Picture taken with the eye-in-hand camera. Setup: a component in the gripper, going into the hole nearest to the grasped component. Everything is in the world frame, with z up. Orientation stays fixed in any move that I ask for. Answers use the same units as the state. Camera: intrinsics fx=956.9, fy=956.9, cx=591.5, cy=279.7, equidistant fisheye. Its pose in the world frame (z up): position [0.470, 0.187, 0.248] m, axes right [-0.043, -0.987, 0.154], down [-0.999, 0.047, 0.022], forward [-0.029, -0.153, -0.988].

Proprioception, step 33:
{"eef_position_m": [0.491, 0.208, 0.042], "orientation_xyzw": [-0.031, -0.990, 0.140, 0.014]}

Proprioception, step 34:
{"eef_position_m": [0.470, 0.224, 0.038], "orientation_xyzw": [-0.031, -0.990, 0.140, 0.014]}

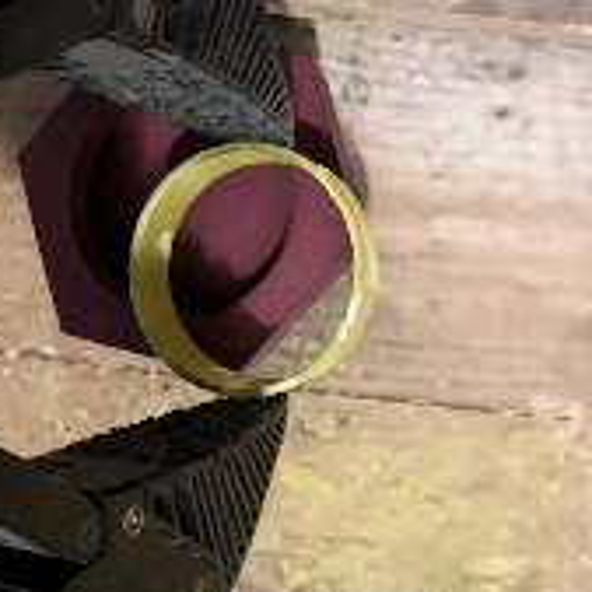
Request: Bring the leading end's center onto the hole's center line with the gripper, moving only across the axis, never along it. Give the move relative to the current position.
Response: [0.018, 0.021, 0.000]
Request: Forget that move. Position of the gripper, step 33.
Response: [0.491, 0.208, 0.042]
